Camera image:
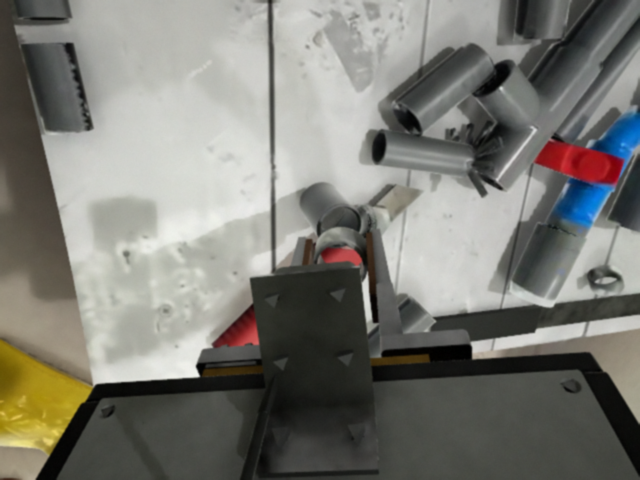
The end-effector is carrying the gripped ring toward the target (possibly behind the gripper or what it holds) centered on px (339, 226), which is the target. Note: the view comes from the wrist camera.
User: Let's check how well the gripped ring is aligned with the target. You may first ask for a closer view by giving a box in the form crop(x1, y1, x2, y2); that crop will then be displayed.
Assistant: crop(290, 180, 420, 310)
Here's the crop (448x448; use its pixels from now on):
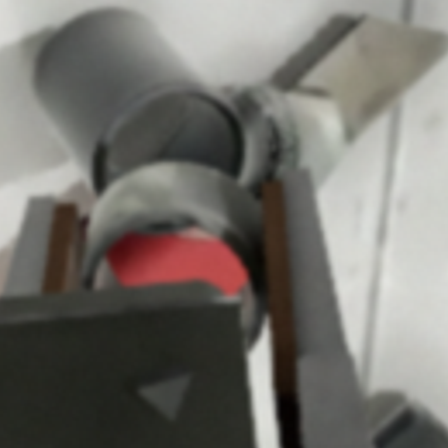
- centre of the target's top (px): (170, 160)
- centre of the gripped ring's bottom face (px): (179, 242)
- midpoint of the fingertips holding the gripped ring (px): (174, 234)
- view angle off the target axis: 27 degrees
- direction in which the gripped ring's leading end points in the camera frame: [0.09, -0.37, 0.93]
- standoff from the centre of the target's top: 0.018 m
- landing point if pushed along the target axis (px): (144, 197)
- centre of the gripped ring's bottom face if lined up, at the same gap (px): (207, 203)
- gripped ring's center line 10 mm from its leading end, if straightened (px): (202, 270)

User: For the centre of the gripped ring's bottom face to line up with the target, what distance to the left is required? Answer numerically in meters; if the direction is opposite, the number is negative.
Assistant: -0.004

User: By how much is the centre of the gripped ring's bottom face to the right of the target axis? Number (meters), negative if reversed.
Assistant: -0.004

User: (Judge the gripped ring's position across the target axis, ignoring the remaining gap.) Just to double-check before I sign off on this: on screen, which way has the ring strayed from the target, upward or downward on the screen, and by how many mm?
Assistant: Downward, 6 mm

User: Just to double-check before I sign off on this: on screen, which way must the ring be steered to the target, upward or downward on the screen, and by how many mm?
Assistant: Upward, 6 mm

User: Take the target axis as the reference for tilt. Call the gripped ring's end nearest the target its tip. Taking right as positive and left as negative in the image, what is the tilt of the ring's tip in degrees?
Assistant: 21°

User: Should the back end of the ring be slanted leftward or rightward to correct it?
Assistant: It should be slanted rightward.
